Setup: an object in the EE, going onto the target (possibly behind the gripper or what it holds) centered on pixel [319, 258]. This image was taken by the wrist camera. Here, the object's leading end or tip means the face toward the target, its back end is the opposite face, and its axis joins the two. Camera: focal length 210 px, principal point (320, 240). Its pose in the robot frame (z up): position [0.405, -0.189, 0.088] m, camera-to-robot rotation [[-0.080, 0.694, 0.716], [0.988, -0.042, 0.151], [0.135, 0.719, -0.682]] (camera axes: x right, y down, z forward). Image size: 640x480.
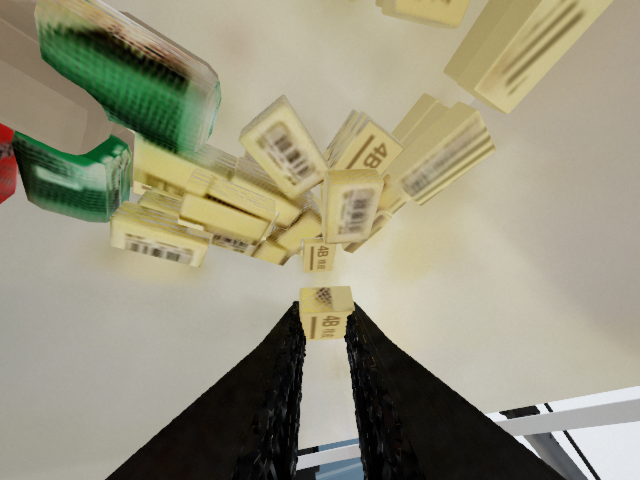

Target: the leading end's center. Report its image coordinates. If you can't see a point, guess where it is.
(322, 303)

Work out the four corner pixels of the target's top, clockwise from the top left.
(303, 242), (338, 240), (332, 271), (303, 273)

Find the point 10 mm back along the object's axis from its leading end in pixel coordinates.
(324, 325)

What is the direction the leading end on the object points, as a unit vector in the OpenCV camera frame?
[-0.08, -0.73, 0.68]

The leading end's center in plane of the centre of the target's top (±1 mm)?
no

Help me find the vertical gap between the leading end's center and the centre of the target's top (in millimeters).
29.6 mm

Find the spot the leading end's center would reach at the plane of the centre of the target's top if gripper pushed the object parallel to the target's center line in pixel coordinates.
(314, 254)

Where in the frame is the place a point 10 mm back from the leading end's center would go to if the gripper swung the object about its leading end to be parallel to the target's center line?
(325, 325)

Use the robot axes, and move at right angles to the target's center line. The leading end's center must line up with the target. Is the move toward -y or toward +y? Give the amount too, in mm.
+y, 2.8 mm

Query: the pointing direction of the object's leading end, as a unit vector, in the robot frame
[-0.02, 0.05, -1.00]

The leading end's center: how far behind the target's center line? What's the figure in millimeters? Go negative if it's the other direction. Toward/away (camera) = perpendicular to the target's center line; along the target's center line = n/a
-4.1

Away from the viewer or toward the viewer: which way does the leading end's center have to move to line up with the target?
away

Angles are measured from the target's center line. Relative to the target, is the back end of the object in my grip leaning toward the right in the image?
No

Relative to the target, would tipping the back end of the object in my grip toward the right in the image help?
Yes

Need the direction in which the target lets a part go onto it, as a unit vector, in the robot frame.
[0.00, 0.00, -1.00]

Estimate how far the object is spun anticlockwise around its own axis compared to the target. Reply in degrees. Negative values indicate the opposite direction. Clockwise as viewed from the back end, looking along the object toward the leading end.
0.2

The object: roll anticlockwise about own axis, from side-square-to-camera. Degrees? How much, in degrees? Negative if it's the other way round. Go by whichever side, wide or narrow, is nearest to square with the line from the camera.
-6.3

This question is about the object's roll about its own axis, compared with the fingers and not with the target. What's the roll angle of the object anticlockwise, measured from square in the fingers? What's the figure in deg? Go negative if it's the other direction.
-5.5

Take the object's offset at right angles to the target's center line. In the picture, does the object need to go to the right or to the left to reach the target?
It needs to go to the right.
